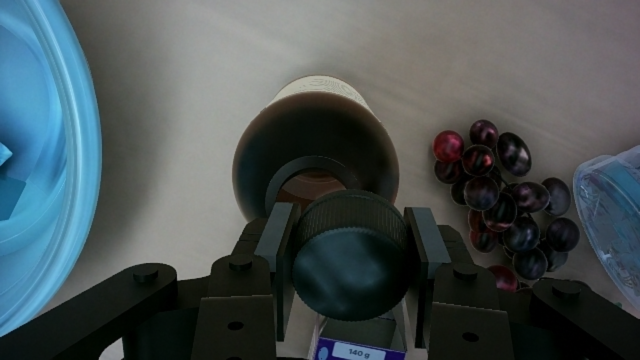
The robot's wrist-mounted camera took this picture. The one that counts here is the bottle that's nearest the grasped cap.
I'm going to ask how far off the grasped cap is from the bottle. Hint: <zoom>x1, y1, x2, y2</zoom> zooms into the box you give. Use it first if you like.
<zoom>160, 40, 480, 360</zoom>
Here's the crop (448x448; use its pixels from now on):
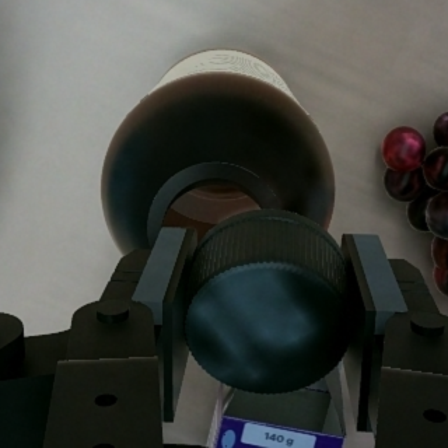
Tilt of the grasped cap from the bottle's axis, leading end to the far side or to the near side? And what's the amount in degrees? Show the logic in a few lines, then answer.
If it were straight, the grasped cap would be seen about 21° from end-on
It's seen about 34° from end-on
Its tail end leans 34 - 21 = 13° to the far side, so its leading end points to the near side
=> near side, 13°
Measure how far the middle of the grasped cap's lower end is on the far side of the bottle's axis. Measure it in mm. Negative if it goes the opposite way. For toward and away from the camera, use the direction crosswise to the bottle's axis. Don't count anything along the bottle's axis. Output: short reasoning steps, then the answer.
Leading end at (268, 277), bottle at (215, 229)
Gap along the axis ≈ 30.9 mm
Pushed straight on, it lands at (261, 230)
Its miss has a component of 2.8 px to the far side
Scale that way ≈ 4.1 px/mm
Offset = 2.8 / 4.1 = 0.7 mm
=> +0.7
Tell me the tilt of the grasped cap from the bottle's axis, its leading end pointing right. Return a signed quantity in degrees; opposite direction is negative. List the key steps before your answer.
Leading end at (268, 277)
10 mm back along its center line: (267, 307)
If it were straight, that would be at (270, 296)
The difference has a component of 3.7 px left
At about 5.46 px/mm, that's 3.7 / 5.46 = 0.7 mm
Its tail end leans asin(0.7 / 10) = 4° that way, so its leading end points right
=> +4
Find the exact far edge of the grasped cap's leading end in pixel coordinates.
(270, 340)
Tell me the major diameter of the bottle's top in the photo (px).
137 px
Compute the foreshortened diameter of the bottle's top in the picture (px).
130 px
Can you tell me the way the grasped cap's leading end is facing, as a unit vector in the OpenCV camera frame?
[0.06, -0.47, 0.88]
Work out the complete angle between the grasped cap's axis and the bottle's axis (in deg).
14°
